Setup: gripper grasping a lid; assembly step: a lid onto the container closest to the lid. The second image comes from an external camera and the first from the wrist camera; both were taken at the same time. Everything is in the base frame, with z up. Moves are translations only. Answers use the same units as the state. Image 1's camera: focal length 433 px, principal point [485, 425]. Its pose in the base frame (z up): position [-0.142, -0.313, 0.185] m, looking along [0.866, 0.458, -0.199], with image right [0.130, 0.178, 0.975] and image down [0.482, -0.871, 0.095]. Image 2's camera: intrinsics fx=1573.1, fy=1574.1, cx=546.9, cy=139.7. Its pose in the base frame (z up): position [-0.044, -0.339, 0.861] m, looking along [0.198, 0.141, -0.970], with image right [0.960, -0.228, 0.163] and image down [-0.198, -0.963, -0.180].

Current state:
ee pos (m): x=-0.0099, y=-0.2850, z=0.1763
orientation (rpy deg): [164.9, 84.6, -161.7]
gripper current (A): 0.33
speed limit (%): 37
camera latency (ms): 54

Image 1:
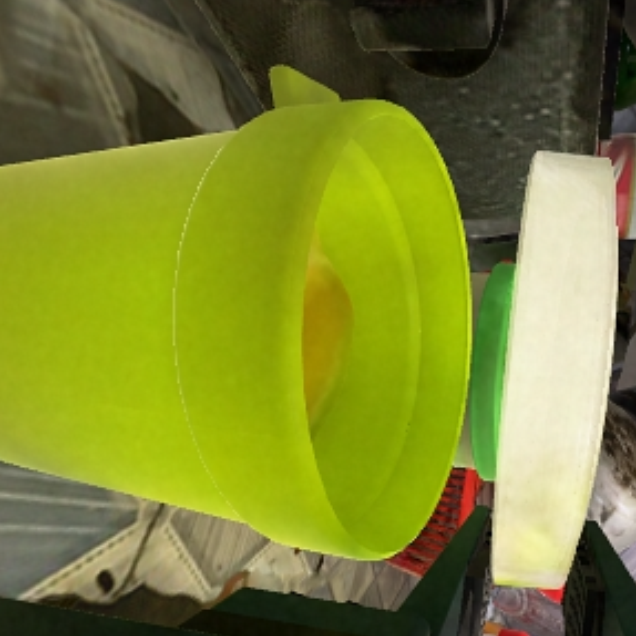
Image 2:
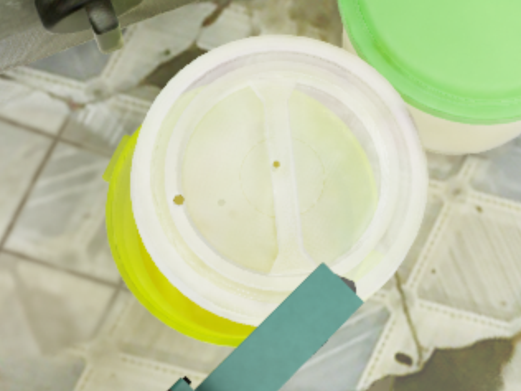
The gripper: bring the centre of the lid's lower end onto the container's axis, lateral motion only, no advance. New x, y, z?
x=-0.0274, y=-0.2895, z=0.1763
